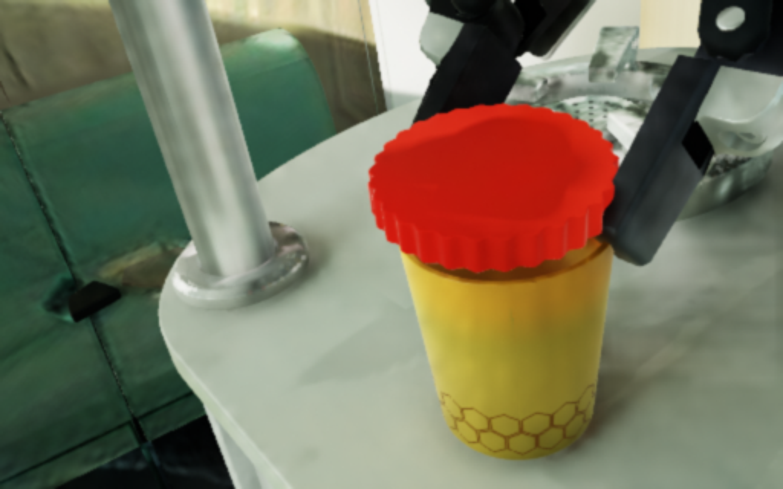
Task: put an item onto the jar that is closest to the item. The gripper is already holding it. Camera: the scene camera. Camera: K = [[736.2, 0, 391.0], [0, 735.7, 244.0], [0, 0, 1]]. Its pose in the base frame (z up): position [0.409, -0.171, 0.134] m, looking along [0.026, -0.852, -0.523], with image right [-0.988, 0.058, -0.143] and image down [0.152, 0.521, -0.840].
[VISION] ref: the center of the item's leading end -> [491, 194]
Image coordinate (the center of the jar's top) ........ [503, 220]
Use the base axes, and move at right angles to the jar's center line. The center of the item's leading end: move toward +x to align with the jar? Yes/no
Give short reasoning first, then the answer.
Move to the right ≈ 2.1 mm, along [-0.99, 0.14, 0.00]
Move further from the camera ≈ -2.6 mm, along [-0.14, -0.99, 0.00]
x: 2.1 × -0.99 + -2.6 × -0.14 = -1.7 mm
Final answer: No

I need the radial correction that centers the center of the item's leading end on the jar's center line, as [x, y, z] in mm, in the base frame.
[-1.7, 2.9, 0.0]

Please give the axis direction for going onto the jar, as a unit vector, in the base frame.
[0.00, 0.00, -1.00]

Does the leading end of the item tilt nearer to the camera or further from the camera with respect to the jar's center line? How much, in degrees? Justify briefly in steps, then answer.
If it were straight, the item would be seen about 61° from end-on
It's seen about 55° from end-on
Its rear end leans 61 - 55 = 6° nearer to the camera, so its leading end points further from the camera
Final answer: 6 degrees further

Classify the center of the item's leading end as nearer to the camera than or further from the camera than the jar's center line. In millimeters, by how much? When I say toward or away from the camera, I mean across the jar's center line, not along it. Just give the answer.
2.6 mm further

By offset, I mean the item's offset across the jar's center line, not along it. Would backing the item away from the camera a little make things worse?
Yes

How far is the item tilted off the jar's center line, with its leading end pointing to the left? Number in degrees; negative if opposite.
1

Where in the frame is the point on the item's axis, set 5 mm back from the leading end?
[490, 174]

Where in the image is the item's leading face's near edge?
[496, 274]

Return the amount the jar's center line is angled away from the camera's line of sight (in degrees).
59

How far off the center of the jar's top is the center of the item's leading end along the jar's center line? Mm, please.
4.9 mm

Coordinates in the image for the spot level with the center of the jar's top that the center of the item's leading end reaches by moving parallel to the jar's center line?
[493, 214]

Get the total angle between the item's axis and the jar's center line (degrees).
6
